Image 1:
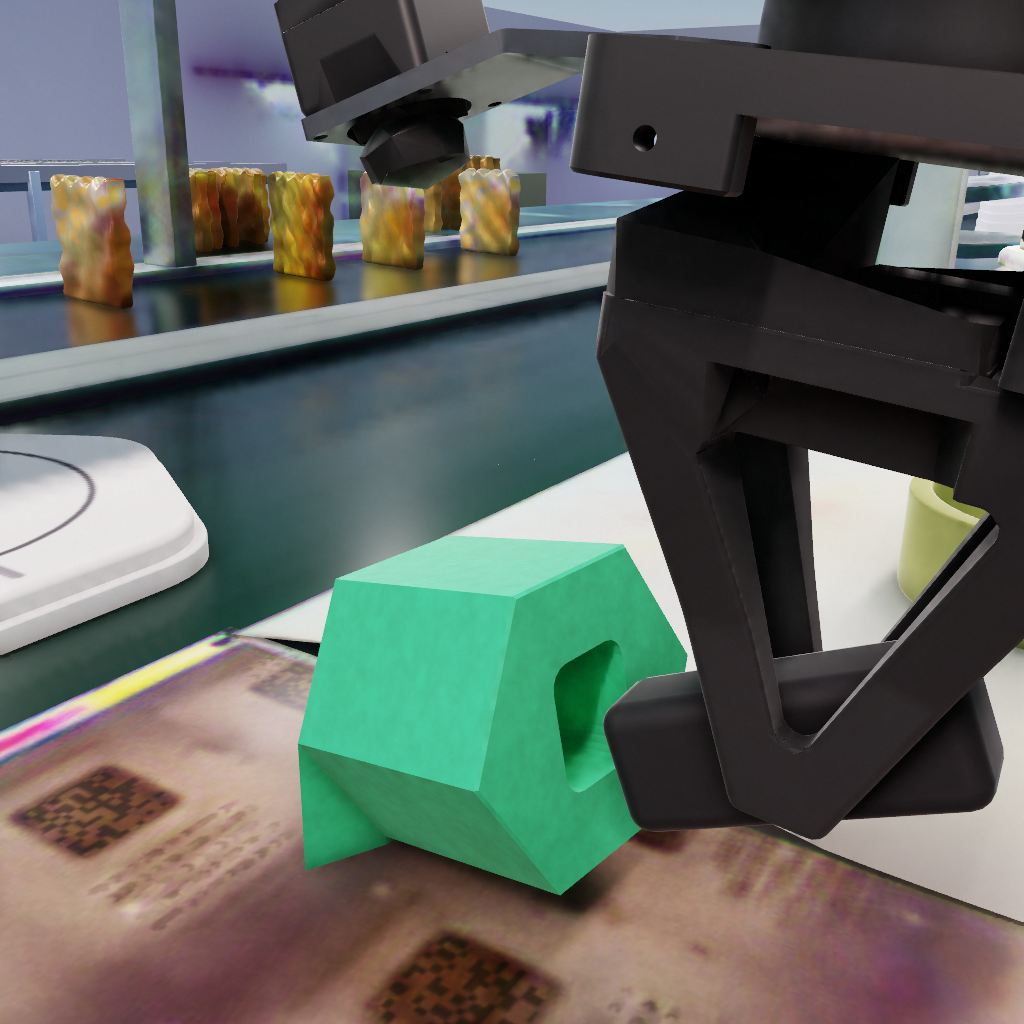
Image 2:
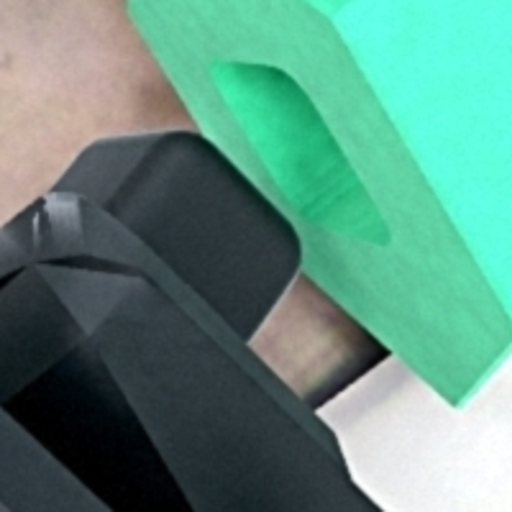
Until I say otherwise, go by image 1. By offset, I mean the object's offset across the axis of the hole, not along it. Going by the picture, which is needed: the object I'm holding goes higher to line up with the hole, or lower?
higher
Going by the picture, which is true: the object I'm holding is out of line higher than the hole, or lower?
lower
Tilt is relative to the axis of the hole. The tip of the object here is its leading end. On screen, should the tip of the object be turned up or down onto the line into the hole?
up
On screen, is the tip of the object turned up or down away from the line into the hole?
down
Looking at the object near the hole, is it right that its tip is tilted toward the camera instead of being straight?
Yes
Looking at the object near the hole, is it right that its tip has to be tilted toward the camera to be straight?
No
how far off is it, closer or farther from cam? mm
farther, 2 mm
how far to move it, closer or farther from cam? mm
closer, 2 mm
